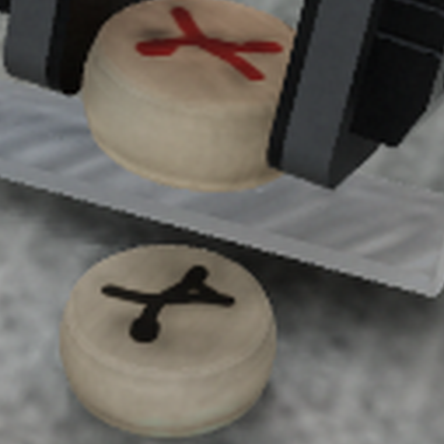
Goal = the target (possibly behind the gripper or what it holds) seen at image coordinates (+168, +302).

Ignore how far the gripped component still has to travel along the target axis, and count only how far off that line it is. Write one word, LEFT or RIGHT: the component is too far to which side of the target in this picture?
RIGHT

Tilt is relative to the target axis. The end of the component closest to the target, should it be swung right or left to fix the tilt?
It should be swung right.

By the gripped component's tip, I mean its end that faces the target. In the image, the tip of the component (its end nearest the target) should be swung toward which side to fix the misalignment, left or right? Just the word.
right

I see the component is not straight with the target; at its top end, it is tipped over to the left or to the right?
It is tipped to the right.

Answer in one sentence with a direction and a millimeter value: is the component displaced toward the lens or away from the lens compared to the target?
It is displaced 1.3 mm toward the lens.

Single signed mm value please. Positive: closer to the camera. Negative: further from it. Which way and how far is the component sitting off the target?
1.3

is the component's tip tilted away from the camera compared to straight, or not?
no

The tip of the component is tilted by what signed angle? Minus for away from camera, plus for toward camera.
+2.8°

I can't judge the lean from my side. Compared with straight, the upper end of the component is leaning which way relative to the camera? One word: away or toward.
away
